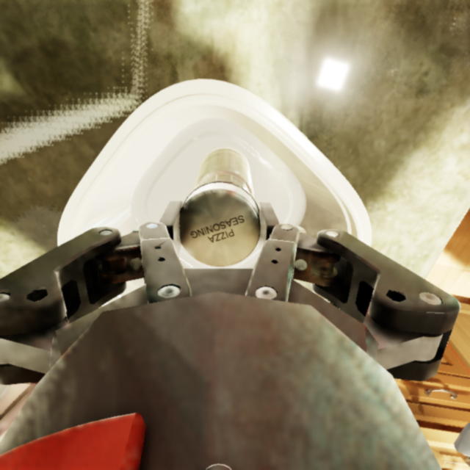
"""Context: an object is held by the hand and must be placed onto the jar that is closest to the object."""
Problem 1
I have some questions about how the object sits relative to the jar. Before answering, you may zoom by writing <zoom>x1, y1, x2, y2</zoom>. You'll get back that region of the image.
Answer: <zoom>140, 130, 290, 280</zoom>
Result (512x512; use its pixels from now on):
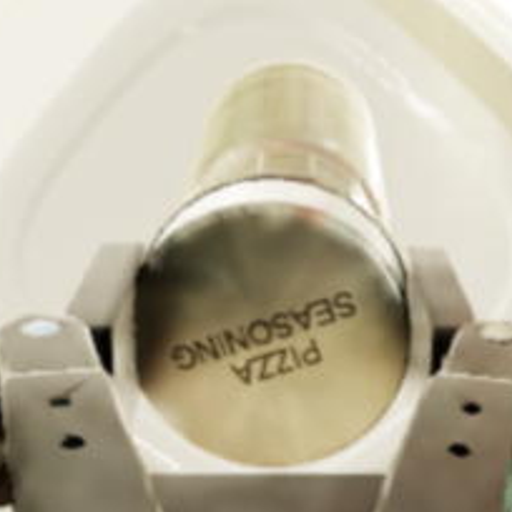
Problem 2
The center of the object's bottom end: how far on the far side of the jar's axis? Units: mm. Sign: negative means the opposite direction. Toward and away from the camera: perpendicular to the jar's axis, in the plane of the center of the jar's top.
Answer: -2.4
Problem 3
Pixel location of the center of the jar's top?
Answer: [280, 265]
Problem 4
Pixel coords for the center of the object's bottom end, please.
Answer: [274, 309]
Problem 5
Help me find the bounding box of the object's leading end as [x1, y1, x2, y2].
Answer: [138, 174, 411, 432]
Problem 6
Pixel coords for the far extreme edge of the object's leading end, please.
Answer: [264, 432]
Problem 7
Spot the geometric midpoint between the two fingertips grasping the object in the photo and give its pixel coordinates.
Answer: [270, 299]
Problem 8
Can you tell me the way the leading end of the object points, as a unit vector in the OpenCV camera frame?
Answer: [0.02, -0.38, 0.93]
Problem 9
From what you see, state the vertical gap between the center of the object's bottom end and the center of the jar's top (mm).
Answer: 24.5
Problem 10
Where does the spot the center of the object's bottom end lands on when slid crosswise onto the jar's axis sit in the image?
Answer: [276, 323]
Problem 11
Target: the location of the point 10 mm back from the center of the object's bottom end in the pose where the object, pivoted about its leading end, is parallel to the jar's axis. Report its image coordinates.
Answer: [272, 336]
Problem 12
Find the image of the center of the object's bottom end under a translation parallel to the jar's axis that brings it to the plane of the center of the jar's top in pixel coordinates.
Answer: [278, 252]
